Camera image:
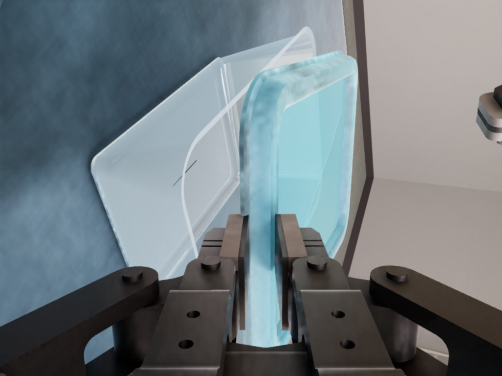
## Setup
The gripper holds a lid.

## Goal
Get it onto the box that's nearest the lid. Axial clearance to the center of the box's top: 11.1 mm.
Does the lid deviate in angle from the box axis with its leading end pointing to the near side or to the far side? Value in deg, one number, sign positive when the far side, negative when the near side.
-1
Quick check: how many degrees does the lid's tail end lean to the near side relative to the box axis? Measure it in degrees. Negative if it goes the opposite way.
-1
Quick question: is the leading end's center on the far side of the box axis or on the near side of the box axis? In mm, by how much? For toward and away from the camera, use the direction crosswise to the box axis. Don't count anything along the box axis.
far side, 9.4 mm
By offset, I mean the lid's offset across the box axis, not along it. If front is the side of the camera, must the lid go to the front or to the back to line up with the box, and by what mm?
To the front, 9.4 mm.
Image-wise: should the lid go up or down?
Down
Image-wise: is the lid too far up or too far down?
Too far up
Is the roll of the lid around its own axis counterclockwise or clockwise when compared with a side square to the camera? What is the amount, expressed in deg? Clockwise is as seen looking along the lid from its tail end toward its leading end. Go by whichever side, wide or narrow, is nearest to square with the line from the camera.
counterclockwise, 20°
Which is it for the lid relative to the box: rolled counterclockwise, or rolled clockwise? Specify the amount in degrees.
clockwise, 16°
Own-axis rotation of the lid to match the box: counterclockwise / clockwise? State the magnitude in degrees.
counterclockwise, 16°
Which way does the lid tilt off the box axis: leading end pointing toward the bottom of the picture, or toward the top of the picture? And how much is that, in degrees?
0°
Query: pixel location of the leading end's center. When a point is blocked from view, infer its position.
(304, 184)
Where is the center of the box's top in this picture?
(275, 184)
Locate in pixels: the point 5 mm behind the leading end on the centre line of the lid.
(314, 185)
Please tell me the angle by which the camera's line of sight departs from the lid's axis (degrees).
75°
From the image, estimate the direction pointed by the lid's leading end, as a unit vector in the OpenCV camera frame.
[-0.92, -0.12, 0.37]
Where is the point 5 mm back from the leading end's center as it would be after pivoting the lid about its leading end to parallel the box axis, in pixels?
(314, 185)
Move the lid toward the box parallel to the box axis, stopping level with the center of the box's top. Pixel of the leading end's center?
(282, 181)
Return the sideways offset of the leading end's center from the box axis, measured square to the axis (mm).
9.5 mm
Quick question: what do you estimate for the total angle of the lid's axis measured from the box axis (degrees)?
1°
